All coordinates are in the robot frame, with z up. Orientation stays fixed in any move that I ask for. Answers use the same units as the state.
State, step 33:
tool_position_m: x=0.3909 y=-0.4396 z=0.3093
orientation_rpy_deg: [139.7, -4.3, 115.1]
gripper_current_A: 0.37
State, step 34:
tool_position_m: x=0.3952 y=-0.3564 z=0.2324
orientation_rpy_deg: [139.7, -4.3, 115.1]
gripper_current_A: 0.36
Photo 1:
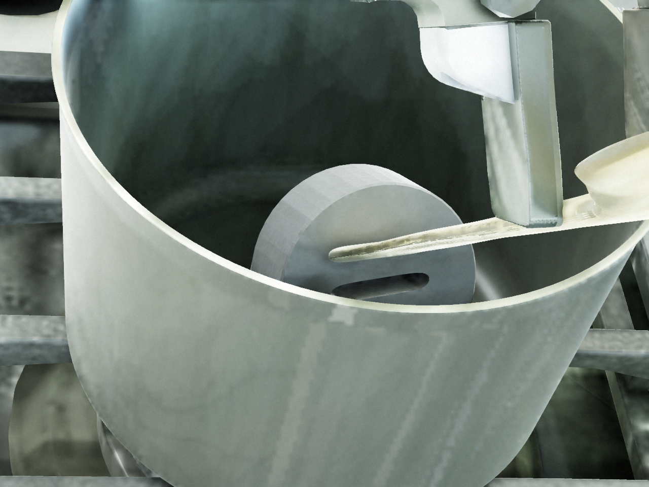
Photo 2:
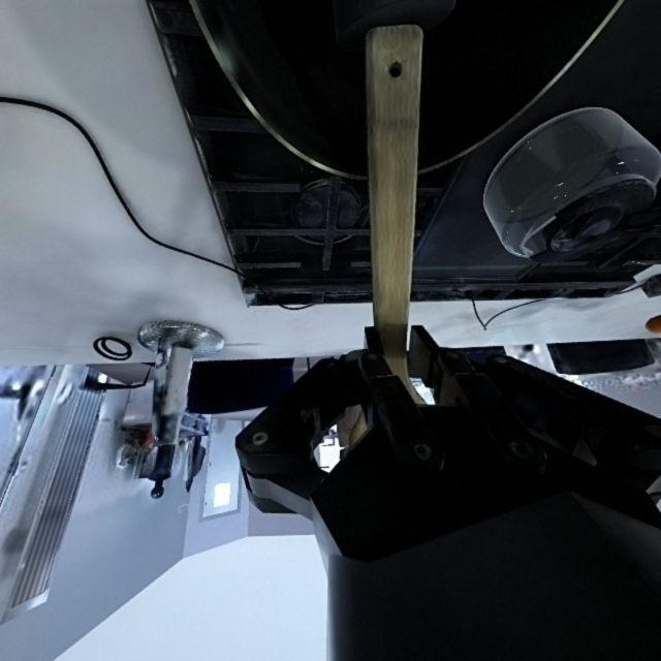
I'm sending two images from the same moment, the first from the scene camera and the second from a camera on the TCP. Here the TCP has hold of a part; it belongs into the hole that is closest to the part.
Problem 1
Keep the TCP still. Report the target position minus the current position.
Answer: x=0.0000 y=0.0000 z=0.0000

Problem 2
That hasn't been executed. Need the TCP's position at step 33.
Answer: x=0.3909 y=-0.4396 z=0.3093
